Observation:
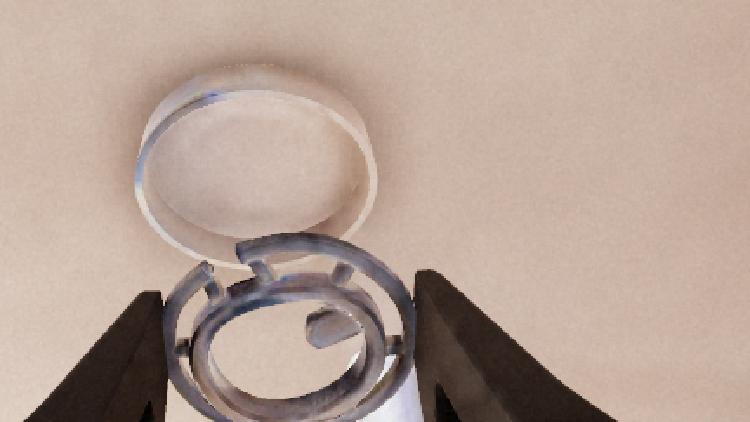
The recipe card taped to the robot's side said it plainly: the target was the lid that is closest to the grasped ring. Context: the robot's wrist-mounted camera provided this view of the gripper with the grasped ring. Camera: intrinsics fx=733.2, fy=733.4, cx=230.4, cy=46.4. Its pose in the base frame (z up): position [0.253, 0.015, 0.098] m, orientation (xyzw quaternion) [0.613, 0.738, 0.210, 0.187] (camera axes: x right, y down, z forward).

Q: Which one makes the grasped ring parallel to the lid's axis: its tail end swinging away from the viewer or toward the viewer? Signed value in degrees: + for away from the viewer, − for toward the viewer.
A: +8
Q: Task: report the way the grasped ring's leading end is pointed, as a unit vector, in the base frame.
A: [0.13, 0.04, -0.99]
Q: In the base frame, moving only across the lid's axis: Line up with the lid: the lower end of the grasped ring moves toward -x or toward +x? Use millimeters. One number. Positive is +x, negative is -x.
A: +6.1
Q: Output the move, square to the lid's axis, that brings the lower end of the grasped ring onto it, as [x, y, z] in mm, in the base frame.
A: [6.1, -2.7, 0.0]
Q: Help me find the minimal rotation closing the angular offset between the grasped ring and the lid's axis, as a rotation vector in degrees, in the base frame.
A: [-2, 8, 0]
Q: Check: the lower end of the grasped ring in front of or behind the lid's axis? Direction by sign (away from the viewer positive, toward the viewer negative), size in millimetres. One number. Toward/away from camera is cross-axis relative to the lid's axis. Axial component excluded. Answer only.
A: -5.4
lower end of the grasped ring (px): (283, 334)
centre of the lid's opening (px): (255, 188)
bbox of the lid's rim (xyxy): [142, 97, 369, 265]
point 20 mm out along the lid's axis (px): (256, 269)
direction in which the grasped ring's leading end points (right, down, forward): [0.03, -0.42, 0.91]
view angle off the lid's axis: 44°
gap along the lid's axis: 37.0 mm
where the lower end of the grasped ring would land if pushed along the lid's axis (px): (275, 167)
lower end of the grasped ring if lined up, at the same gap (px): (257, 357)
